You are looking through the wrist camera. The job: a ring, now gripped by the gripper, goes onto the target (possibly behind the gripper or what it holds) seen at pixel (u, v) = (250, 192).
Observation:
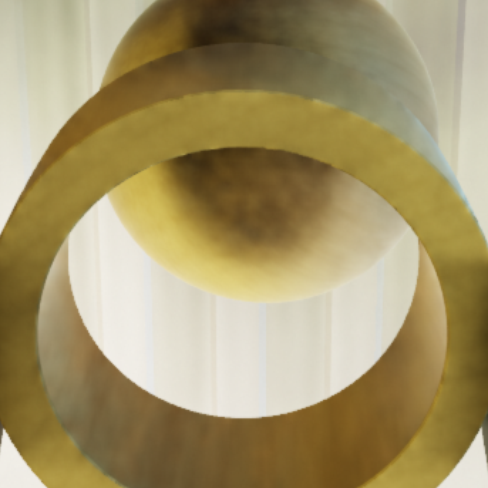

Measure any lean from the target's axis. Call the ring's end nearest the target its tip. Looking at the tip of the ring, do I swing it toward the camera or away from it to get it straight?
Toward
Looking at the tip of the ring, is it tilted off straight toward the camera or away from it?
Away
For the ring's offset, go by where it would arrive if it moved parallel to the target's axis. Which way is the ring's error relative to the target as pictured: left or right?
Right
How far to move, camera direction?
0.9 mm toward the camera.
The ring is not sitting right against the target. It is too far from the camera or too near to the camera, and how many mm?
Too far from the camera, by 0.9 mm.
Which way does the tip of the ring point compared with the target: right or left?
Left
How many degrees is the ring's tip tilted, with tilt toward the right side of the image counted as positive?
-5°
